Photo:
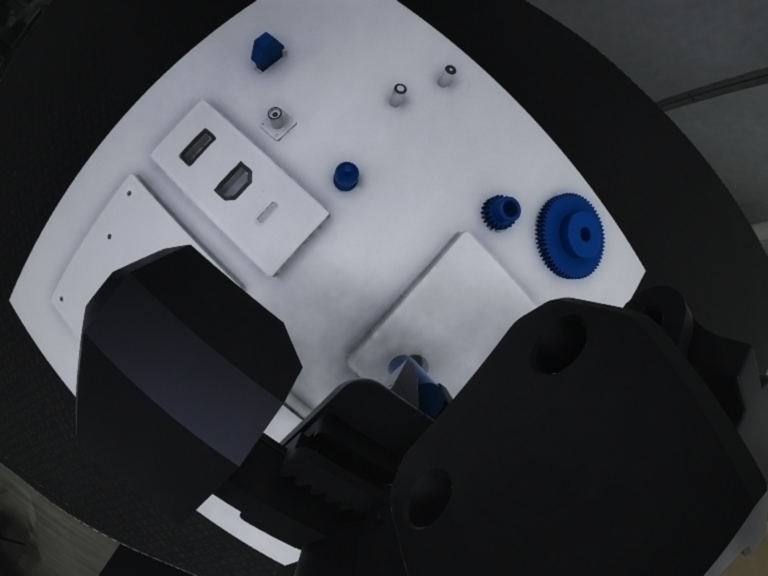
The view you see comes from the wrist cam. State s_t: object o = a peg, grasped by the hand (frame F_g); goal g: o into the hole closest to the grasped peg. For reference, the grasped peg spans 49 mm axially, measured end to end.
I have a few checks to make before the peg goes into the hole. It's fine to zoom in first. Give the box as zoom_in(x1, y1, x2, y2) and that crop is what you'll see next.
zoom_in(330, 310, 440, 420)
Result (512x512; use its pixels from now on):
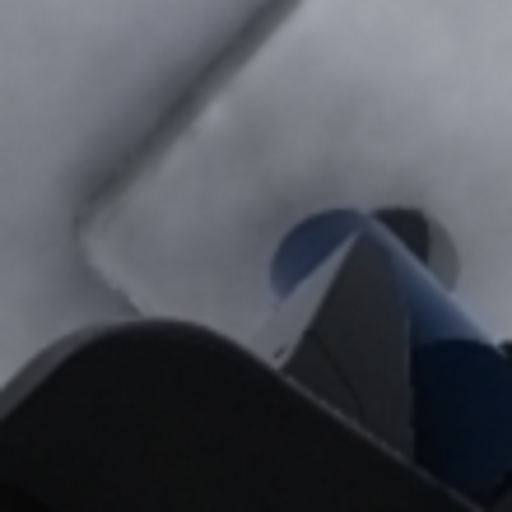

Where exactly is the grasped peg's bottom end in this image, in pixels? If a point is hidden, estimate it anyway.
(337, 274)

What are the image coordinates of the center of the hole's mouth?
(394, 272)

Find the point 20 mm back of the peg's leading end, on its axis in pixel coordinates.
(375, 326)

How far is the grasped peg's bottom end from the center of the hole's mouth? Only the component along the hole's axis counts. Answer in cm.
1.2 cm

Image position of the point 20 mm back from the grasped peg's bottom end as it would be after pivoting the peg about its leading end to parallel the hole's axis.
(378, 323)

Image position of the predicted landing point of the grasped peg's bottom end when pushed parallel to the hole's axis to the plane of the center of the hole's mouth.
(317, 250)

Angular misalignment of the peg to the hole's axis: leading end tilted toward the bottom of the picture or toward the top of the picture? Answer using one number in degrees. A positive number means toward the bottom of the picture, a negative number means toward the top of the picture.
-1

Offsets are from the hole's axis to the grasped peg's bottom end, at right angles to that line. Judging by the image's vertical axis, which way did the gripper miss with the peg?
Up

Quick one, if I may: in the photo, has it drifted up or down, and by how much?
Up, 3 mm

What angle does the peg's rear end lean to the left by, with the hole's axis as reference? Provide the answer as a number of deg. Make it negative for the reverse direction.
1

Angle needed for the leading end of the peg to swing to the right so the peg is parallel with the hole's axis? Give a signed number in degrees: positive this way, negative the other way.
-1

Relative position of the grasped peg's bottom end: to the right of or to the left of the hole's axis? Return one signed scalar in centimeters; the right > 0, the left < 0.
-1.0

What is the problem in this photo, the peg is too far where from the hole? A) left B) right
A
